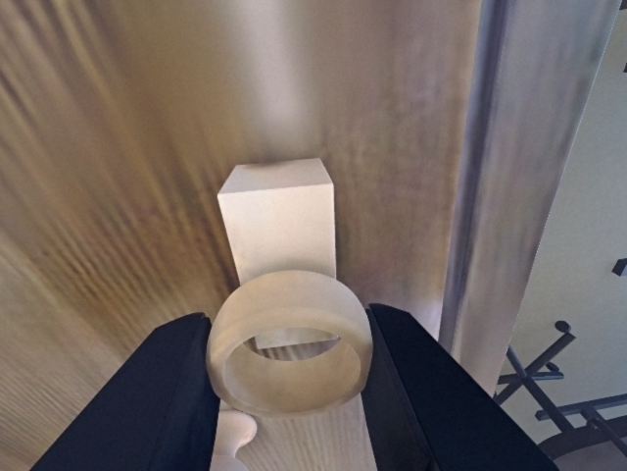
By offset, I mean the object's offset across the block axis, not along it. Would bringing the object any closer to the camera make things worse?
No
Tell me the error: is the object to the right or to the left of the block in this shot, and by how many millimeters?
To the right, 0.7 millimeters
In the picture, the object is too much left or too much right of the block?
Too much right
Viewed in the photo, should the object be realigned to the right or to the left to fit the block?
Left
